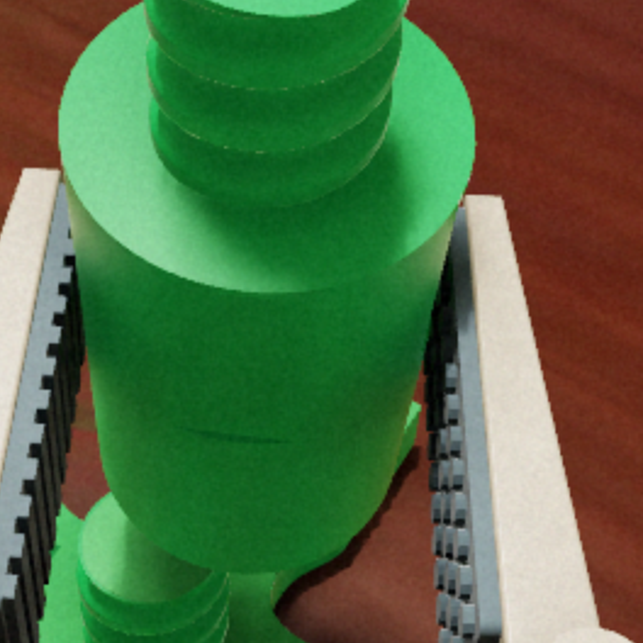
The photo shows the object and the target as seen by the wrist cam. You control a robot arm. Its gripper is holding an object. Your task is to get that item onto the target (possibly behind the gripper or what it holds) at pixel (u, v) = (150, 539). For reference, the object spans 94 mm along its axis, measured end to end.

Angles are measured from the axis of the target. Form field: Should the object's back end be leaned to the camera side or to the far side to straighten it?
The back end should be leaned 9.5° to the far side.
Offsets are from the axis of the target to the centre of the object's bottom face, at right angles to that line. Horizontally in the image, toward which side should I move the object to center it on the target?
The left.
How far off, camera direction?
3.5 mm too far from the camera.
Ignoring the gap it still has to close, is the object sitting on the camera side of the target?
No
